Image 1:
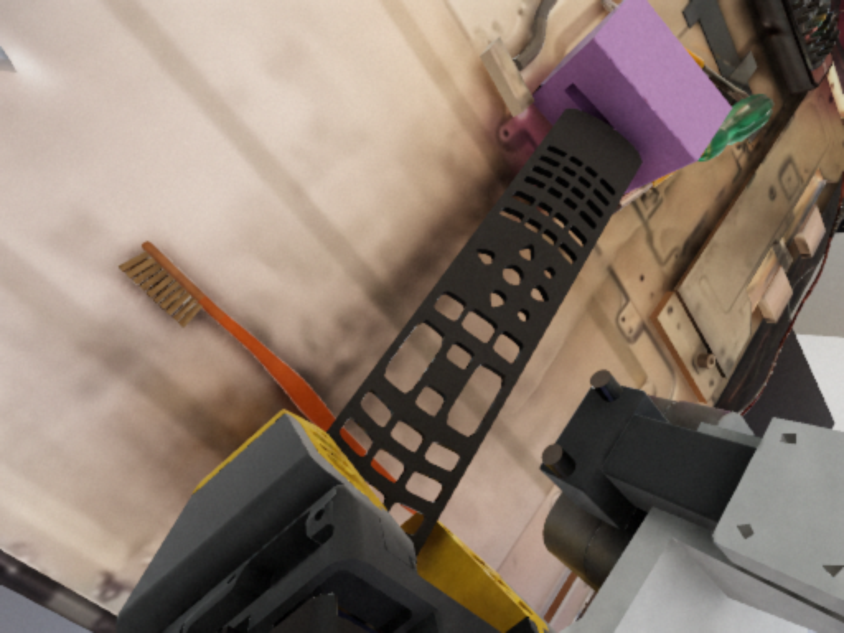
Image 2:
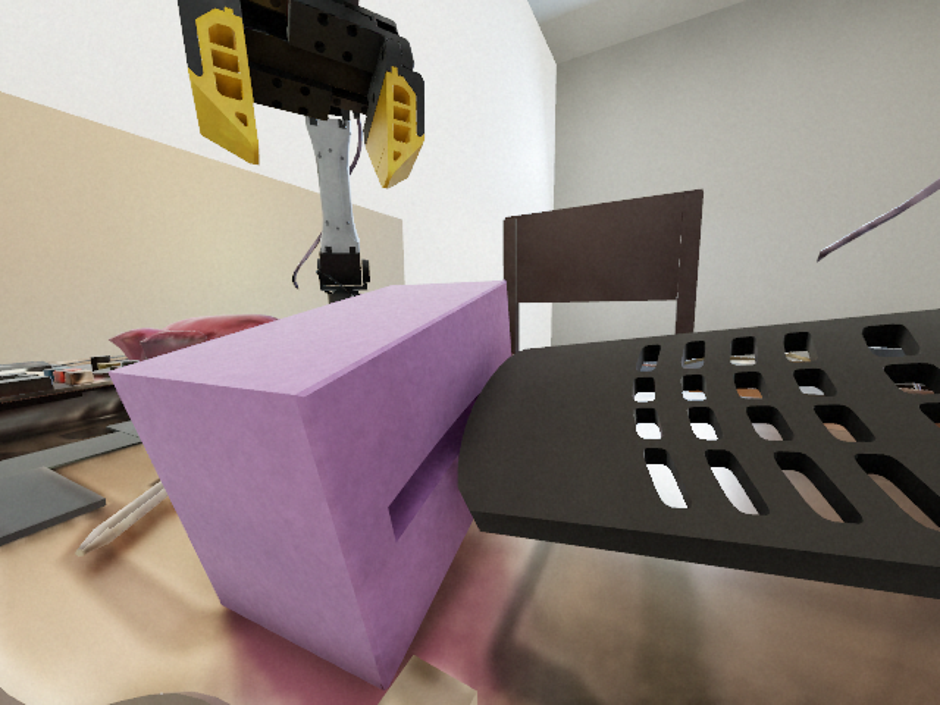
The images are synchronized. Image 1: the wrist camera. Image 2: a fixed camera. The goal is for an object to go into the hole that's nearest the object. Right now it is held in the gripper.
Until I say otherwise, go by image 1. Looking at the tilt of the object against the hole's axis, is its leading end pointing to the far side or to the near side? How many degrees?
far side, 7°

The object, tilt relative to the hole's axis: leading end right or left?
left

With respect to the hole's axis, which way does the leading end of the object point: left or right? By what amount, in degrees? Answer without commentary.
left, 3°

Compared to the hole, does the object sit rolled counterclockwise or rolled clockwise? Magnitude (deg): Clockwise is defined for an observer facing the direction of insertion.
counterclockwise, 14°

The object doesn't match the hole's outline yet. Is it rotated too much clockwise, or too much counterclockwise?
It's rotated too much counterclockwise.

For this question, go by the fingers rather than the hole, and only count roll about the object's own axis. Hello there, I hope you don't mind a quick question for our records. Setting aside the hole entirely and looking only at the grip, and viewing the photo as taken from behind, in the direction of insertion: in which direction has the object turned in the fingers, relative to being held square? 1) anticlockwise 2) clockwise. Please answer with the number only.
1

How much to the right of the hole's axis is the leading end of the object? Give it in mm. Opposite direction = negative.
5.9

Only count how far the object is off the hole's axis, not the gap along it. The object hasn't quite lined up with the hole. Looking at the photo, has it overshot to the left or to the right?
It has overshot to the right.
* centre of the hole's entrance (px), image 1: [599, 121]
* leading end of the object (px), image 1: [606, 130]
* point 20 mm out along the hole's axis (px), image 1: [581, 144]
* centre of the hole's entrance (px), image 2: [456, 438]
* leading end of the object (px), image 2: [476, 419]
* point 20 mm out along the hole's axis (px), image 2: [543, 452]
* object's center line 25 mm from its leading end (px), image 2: [587, 418]
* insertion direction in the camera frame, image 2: [-0.91, -0.04, 0.40]
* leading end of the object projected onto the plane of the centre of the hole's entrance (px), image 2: [464, 418]
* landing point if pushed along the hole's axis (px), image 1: [609, 126]

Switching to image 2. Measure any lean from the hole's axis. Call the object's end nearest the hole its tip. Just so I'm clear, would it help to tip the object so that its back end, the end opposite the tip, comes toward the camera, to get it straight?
No

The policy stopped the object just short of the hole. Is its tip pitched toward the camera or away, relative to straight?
Its tip is pitched away from the camera.
